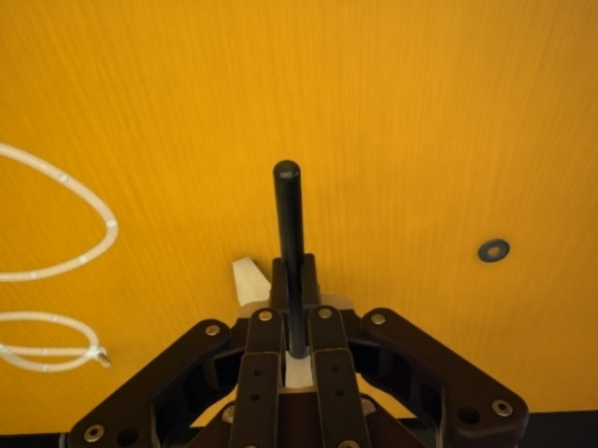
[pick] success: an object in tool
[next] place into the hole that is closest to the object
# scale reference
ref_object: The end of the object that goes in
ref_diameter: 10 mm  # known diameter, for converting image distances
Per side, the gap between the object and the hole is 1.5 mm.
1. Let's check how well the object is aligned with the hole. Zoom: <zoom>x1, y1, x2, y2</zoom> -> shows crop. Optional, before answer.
<zoom>270, 310, 370, 410</zoom>
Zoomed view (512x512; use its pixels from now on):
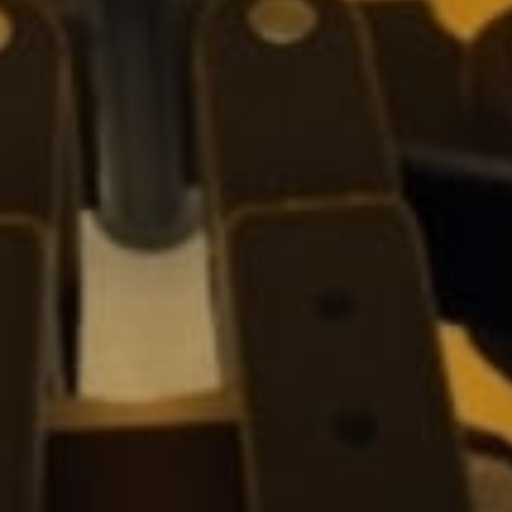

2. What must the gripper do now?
Tilt the object's tail end 3.8° away from the viewer, pivoting on its leading end. Shift the object 1.6 mm away from the viewer. Then guide it straight in.
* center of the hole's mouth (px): [150, 199]
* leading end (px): [150, 200]
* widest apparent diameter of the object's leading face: 88 px
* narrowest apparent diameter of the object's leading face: 77 px
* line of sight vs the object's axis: 30.6°
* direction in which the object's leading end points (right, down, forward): [0.04, 0.71, 0.70]
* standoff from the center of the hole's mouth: 2.2 mm
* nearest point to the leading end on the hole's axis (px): [150, 187]
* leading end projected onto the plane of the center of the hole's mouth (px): [150, 212]
